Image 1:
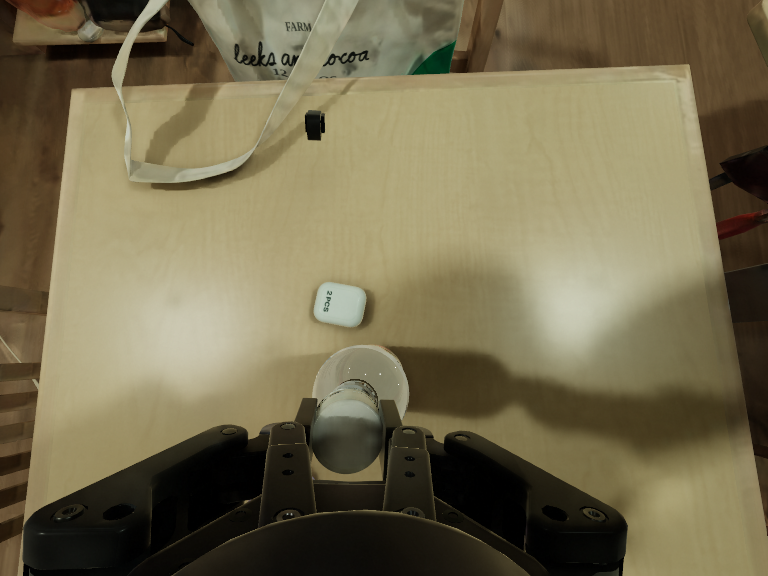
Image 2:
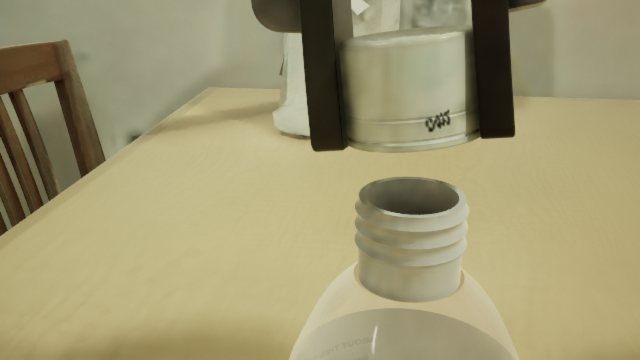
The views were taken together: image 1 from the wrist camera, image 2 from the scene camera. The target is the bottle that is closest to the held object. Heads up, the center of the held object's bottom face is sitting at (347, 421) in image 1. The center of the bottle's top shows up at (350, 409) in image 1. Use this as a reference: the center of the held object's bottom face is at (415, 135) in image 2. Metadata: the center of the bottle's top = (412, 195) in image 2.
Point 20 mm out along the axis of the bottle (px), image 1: (345, 416)
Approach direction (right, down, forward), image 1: [0.03, 0.15, 0.99]
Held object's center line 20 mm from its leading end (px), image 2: (408, 48)
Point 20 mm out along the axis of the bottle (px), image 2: (415, 113)
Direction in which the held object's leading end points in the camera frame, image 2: [0.12, 0.95, 0.27]
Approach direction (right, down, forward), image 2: [0.01, 0.93, 0.36]
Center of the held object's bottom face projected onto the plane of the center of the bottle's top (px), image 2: (412, 190)
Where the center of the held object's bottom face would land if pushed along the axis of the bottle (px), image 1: (350, 415)
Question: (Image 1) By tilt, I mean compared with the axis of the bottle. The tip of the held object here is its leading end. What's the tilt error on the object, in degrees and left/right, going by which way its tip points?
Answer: 7° left
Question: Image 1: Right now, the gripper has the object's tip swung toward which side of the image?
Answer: Left
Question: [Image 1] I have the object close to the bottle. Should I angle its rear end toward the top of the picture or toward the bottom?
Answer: Top
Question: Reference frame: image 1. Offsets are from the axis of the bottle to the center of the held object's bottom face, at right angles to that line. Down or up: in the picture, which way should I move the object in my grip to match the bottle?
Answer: up
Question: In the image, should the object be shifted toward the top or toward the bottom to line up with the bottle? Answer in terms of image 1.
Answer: Toward the top
